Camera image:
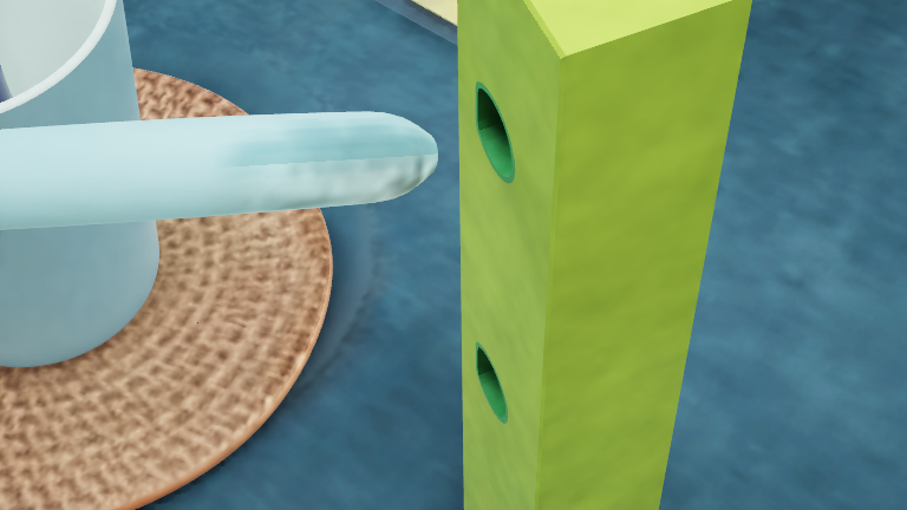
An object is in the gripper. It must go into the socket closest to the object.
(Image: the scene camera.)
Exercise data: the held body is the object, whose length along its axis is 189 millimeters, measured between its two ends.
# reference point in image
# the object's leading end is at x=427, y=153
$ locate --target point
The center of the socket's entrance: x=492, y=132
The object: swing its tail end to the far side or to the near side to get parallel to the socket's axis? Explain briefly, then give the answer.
If it were straight, the object would be seen about 77° from end-on
It's seen about 59° from end-on
Its tail end leans 77 - 59 = 18° to the near side, so its leading end points to the far side
=> Far side
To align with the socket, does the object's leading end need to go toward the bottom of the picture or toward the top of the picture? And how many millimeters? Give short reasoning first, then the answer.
Leading end at x=427, y=153, socket at x=492, y=132
Gap along the axis ≈ 11.4 mm
Pushed straight in, it lands at x=491, y=131
Its miss has a component of 0.9 px toward the top of the picture
Scale that way ≈ 6.13 px/mm
Offset = 0.9 / 6.13 = 0.1 mm
=> 0.1 mm down
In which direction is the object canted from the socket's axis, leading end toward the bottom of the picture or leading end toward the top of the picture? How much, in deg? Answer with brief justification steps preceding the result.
Leading end at x=427, y=153
50 mm back along its center line: x=134, y=171
If it were straight, that would be at x=131, y=255
The difference has a component of 76.6 px toward the top of the picture
At about 6.64 px/mm, that's 76.6 / 6.64 = 11.5 mm
Its tail end leans asin(11.5 / 50) = 13° that way, so its leading end points toward the bottom of the picture
=> 13° down
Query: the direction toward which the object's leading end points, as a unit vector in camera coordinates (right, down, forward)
[0.85, -0.08, 0.52]
